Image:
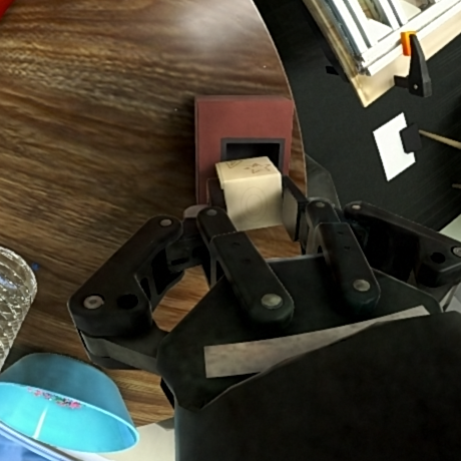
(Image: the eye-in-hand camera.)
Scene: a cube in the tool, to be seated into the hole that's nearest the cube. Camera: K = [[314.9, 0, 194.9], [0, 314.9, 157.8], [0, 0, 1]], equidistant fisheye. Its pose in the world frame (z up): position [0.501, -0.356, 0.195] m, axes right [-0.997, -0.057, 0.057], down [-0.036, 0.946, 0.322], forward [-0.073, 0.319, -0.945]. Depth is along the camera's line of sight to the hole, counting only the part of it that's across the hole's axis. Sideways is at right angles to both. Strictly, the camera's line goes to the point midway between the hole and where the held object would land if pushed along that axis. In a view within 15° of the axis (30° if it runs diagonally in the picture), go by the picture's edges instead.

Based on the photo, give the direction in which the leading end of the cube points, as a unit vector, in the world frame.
[-0.03, -0.01, -1.00]

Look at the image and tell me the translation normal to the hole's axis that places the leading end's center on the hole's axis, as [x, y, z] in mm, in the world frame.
[-4.5, -8.1, 0.0]

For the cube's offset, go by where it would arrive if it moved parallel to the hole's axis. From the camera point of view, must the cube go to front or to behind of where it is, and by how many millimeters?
To front, 4.2 mm

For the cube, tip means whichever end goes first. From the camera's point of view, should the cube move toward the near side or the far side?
Toward the near side.

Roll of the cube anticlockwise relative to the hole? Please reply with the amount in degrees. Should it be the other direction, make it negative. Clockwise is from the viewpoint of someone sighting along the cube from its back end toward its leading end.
8

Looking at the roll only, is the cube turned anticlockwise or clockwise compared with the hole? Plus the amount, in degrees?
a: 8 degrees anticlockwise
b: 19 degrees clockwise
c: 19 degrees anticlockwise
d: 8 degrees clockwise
a

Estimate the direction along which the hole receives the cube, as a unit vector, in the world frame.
[0.00, 0.00, -1.00]

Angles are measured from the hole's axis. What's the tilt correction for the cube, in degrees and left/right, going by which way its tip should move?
2° left

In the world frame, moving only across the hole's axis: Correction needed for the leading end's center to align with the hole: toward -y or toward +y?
-y

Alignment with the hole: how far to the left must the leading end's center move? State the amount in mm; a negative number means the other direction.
-8.2

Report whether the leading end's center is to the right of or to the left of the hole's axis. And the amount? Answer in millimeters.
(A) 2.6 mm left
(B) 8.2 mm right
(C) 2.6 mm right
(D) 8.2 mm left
D

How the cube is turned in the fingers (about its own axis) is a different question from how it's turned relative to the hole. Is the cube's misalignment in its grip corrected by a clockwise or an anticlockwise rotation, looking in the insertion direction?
Clockwise

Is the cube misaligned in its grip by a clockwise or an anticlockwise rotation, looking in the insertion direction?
Anticlockwise

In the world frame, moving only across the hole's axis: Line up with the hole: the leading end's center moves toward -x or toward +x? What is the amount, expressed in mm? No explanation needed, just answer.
-x, 4.5 mm

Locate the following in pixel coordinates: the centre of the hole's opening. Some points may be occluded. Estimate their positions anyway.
(252, 168)

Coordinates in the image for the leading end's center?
(244, 182)

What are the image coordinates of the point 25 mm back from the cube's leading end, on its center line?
(252, 201)

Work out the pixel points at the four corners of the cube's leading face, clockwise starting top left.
(215, 162), (267, 154), (270, 200), (221, 209)

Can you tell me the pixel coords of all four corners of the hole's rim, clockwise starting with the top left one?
(226, 143), (279, 142), (276, 191), (225, 194)

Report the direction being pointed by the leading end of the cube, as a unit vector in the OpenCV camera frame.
[-0.03, -0.33, 0.94]

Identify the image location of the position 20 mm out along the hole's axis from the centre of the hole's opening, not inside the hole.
(260, 181)

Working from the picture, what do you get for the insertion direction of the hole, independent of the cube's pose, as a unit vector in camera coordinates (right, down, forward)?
[-0.06, -0.32, 0.94]

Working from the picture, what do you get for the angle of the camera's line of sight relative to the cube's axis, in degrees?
26 degrees

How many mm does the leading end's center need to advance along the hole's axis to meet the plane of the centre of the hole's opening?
1.9 mm

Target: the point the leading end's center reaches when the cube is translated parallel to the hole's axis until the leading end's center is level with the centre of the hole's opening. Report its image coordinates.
(243, 181)
